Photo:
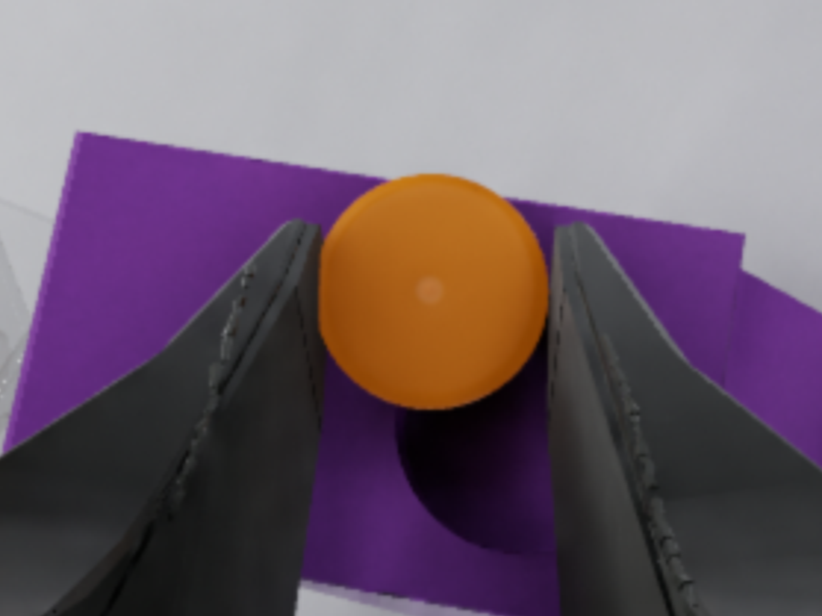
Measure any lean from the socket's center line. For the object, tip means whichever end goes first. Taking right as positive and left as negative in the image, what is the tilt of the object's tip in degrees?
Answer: -3.6°

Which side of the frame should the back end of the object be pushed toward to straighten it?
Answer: Left

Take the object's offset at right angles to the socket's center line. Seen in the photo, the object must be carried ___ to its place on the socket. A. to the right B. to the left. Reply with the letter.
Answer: A

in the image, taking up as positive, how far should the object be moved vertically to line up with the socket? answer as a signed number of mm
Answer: -11.8 mm

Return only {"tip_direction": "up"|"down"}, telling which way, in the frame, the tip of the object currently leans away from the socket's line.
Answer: {"tip_direction": "up"}
